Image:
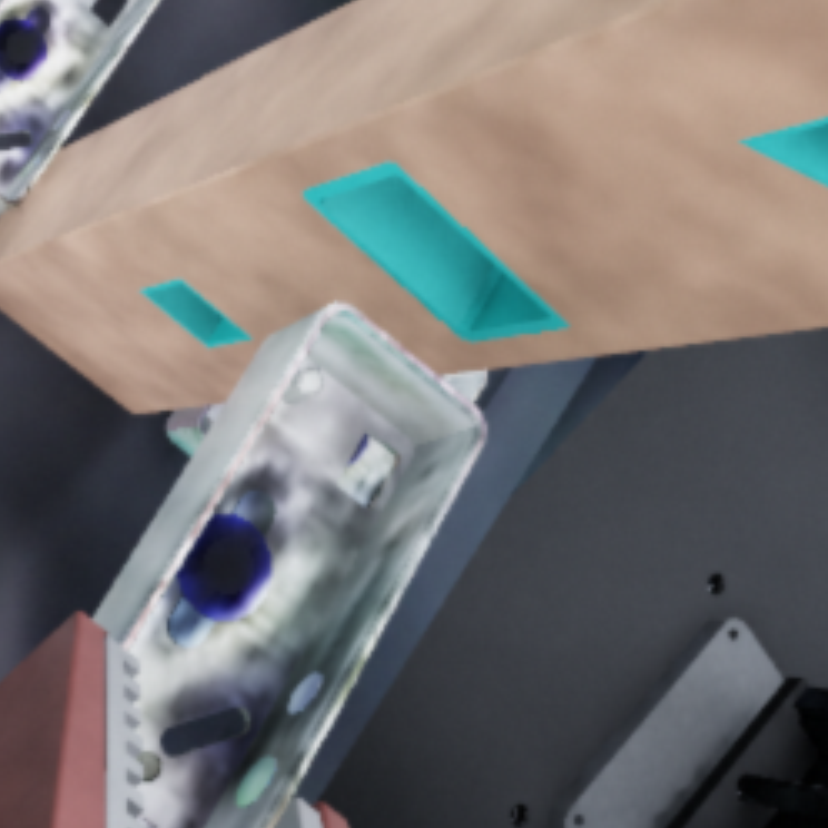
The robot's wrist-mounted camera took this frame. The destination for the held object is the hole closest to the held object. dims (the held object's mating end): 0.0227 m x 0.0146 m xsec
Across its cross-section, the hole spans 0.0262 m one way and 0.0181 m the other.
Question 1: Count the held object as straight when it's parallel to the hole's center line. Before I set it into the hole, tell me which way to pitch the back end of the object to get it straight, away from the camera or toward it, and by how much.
Away from the camera by 5°
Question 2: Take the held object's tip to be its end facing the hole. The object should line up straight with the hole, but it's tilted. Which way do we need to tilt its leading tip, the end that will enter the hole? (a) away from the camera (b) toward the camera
b
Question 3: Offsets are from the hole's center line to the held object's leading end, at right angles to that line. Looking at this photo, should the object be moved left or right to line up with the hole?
It should be moved left.
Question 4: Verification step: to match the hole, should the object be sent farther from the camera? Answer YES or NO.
YES
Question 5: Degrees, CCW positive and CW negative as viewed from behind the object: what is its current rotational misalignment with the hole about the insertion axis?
7°
